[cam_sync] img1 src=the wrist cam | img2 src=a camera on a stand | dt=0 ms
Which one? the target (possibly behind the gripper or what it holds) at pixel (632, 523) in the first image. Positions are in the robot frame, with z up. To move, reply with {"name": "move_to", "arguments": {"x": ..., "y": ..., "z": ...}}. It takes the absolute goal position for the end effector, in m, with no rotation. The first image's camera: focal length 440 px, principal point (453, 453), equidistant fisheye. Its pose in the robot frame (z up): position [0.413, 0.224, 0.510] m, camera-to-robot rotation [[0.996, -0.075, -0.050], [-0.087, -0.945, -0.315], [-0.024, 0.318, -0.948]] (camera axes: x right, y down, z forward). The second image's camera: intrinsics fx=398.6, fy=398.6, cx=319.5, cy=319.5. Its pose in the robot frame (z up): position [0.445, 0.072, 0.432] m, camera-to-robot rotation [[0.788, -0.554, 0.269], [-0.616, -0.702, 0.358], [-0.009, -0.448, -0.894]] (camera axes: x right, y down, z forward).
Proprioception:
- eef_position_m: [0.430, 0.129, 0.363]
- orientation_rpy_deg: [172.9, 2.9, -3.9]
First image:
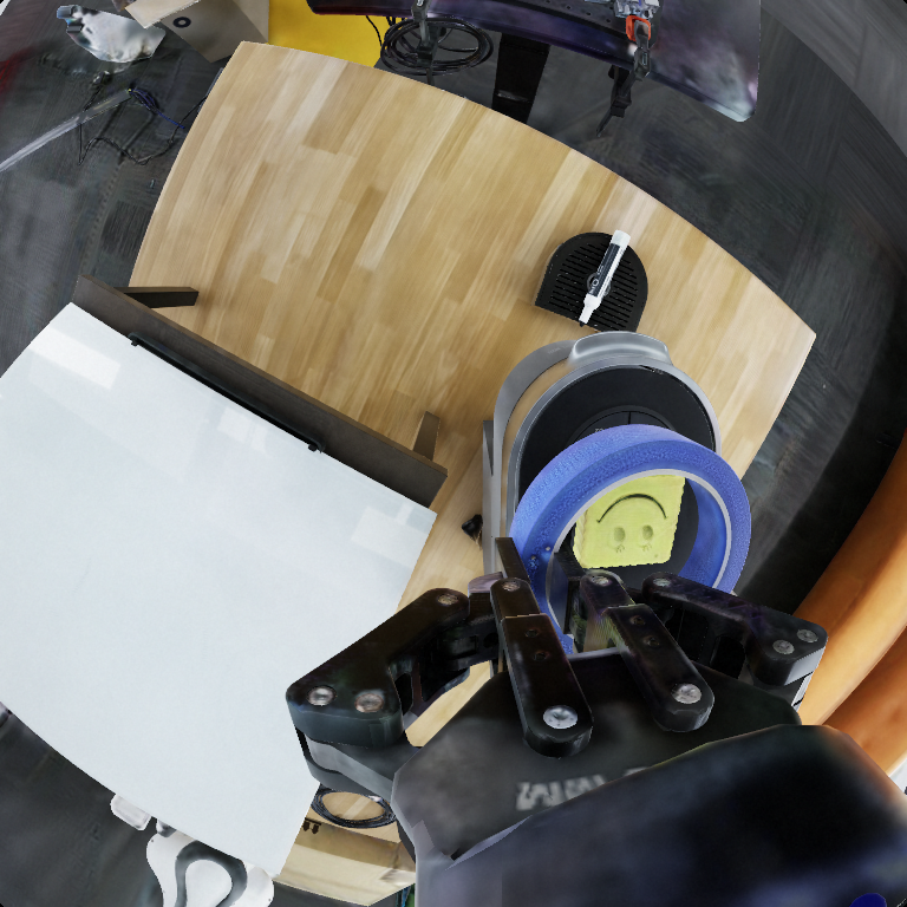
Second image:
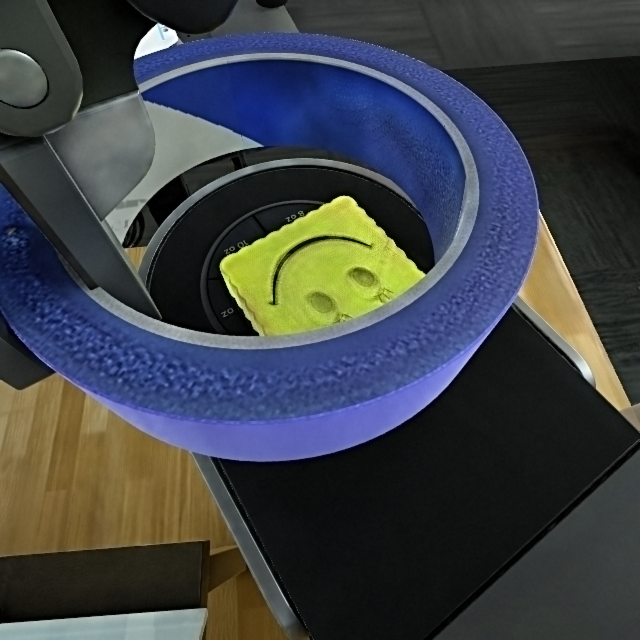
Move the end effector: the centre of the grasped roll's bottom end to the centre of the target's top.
{"name": "move_to", "arguments": {"x": 0.443, "y": 0.125, "z": 0.341}}
